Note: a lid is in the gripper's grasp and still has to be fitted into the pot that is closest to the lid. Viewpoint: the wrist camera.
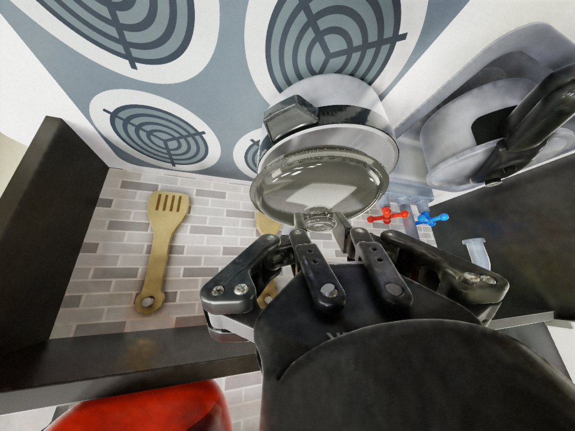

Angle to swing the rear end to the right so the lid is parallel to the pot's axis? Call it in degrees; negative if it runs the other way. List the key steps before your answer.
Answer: Leading end at (315,189)
30 mm back along its center line: (318,218)
If it were straight, that would be at (317,219)
The difference has a component of 0.6 px to the right
At about 1.13 px/mm, that's 0.6 / 1.13 = 0.5 mm
Its rear end leans asin(0.5 / 30) = 1° that way, so its leading end points to the left
So: -1
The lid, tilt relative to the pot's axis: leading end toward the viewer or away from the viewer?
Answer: Away
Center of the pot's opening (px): (323,176)
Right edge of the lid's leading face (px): (378,181)
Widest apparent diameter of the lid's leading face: 124 px
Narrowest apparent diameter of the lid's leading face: 69 px
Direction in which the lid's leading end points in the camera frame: [-0.02, -0.91, 0.42]
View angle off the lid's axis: 58°
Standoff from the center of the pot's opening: 10.0 mm
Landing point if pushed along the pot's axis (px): (314,180)
